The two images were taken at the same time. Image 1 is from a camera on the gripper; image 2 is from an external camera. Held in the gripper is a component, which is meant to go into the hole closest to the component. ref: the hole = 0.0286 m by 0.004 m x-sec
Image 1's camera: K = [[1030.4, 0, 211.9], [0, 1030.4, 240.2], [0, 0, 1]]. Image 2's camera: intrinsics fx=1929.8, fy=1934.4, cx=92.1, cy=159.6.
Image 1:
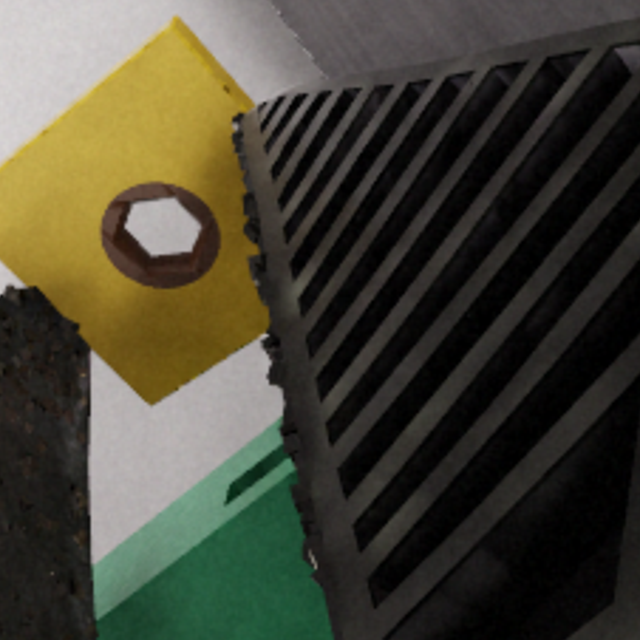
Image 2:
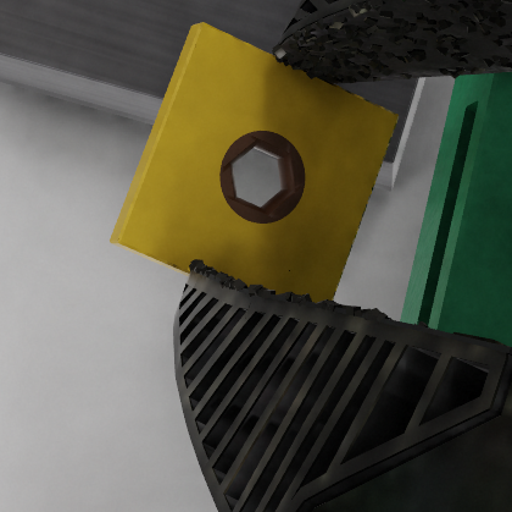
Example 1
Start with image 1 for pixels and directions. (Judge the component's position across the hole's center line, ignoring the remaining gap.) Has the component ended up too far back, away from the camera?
Yes
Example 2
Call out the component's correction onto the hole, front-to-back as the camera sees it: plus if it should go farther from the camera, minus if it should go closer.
-6.8 mm
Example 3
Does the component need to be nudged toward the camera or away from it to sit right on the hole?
Toward it
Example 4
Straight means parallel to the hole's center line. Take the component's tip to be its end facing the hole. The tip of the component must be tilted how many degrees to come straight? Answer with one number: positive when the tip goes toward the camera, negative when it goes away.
+10°
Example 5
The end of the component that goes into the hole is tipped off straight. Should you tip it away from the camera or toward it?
toward
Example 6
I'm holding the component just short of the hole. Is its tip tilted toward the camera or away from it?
Away from the camera.
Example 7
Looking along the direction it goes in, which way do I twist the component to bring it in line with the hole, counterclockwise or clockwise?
Twist it 6° counterclockwise.
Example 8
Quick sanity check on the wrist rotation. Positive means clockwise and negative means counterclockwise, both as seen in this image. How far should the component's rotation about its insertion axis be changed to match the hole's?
-6°
